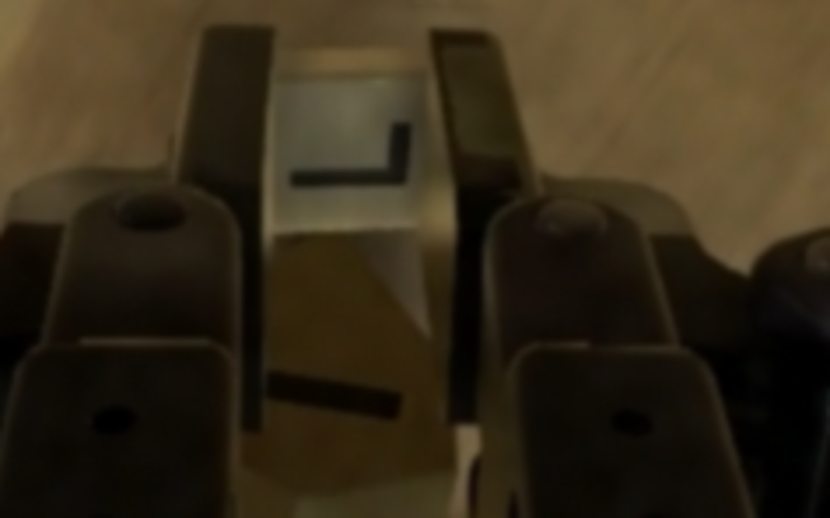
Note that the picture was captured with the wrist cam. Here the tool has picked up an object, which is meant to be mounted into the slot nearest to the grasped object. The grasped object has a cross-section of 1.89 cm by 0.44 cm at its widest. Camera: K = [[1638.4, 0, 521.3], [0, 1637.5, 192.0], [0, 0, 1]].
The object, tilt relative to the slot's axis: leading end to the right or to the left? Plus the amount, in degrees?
Right, 8°

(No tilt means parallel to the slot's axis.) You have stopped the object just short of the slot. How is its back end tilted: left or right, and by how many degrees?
Left, 8°

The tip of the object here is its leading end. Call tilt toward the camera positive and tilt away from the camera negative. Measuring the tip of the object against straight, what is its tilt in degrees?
-11°

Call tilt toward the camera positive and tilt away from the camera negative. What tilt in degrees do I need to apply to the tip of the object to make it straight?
+11°

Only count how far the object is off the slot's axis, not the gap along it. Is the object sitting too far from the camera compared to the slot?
No

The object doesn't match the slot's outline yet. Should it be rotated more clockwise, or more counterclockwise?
It should be rotated more clockwise.

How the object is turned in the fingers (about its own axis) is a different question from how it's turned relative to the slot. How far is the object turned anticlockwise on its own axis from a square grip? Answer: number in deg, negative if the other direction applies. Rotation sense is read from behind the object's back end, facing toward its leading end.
6

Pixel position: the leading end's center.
(347, 220)

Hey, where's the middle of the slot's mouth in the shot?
(311, 391)

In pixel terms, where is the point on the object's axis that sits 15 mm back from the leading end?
(352, 95)

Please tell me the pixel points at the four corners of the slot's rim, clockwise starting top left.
(222, 361), (403, 392), (402, 422), (215, 390)

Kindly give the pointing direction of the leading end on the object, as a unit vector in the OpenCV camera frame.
[-0.09, 0.80, 0.59]

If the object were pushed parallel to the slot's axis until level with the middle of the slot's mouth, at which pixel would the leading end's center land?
(306, 416)

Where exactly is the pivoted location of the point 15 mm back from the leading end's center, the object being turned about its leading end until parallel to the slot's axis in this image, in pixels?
(376, 85)
